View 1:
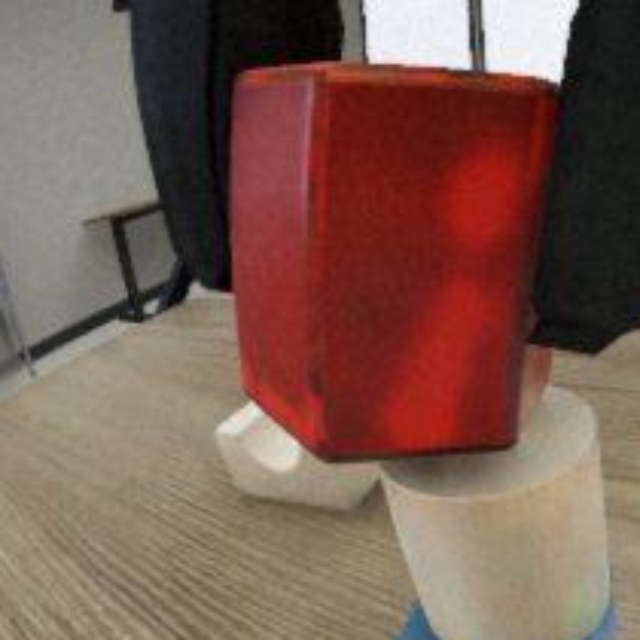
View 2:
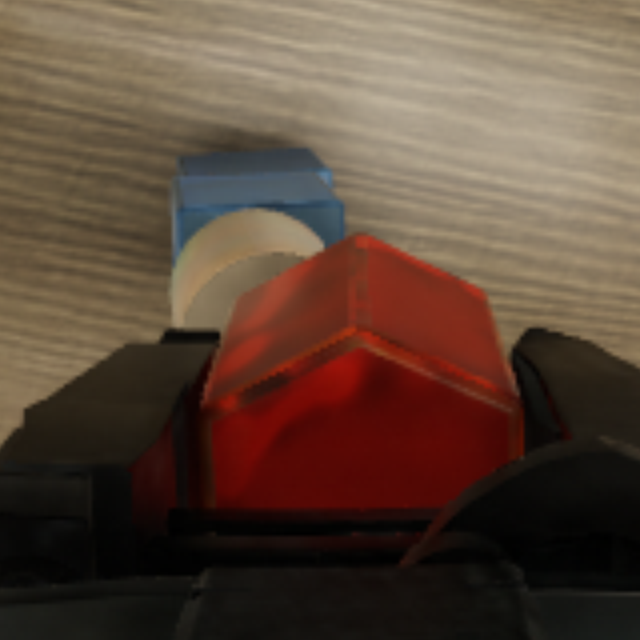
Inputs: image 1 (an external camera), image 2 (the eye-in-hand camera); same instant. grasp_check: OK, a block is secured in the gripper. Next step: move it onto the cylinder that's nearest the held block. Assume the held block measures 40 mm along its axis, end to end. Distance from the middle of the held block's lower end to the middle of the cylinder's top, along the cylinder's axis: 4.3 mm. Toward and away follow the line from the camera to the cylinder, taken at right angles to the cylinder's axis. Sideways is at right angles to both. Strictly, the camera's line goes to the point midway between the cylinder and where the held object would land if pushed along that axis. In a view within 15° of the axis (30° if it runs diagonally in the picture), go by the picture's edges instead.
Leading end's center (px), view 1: (399, 391)
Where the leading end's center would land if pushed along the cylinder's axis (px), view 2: (354, 350)
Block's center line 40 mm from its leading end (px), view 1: (416, 74)
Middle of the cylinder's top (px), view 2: (275, 344)
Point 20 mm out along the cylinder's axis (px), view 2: (294, 392)
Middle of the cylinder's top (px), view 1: (484, 429)
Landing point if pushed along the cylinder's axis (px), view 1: (406, 419)
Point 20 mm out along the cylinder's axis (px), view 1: (460, 276)
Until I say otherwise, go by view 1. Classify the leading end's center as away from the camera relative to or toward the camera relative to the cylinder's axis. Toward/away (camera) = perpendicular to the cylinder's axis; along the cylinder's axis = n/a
Away
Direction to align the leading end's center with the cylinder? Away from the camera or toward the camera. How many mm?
Toward, 6.9 mm
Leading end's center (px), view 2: (359, 359)
